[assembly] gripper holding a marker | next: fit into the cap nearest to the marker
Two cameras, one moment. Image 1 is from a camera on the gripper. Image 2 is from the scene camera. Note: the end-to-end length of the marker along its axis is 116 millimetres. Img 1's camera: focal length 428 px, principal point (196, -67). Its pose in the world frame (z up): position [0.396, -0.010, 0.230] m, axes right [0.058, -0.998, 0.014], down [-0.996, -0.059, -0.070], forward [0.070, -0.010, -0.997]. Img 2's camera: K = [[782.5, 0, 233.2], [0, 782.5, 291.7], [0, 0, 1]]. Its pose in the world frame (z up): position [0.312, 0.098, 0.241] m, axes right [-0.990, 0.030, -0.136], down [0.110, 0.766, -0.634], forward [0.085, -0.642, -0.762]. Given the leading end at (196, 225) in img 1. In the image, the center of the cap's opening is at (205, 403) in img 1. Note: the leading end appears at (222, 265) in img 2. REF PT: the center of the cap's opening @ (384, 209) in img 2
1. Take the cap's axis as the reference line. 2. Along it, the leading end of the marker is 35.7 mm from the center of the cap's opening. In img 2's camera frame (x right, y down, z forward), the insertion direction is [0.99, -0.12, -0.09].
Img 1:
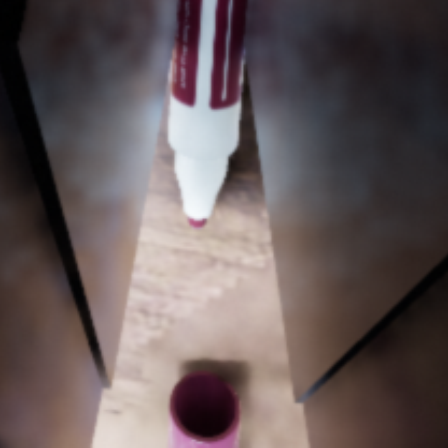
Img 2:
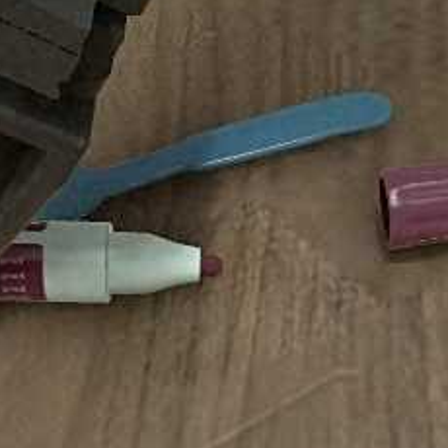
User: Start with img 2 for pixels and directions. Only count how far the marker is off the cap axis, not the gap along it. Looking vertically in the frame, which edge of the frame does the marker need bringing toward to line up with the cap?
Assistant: The top edge
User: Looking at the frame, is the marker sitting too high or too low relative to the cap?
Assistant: Too low
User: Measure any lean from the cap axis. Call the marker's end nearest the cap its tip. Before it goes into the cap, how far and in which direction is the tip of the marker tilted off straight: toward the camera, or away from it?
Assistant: 9° away from the camera
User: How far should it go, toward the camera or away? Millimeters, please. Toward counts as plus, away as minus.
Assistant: +2.2 mm
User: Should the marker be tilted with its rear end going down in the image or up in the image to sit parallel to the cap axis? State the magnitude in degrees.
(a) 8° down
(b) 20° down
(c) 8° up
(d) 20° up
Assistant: a
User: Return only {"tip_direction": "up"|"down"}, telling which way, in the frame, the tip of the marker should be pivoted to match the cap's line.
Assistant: {"tip_direction": "up"}
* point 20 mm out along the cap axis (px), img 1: (209, 312)
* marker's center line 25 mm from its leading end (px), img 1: (203, 135)
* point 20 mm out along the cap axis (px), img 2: (289, 221)
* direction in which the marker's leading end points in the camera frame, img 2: [1.00, 0.02, 0.07]
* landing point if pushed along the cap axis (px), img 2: (387, 244)
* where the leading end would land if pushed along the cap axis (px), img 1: (188, 375)
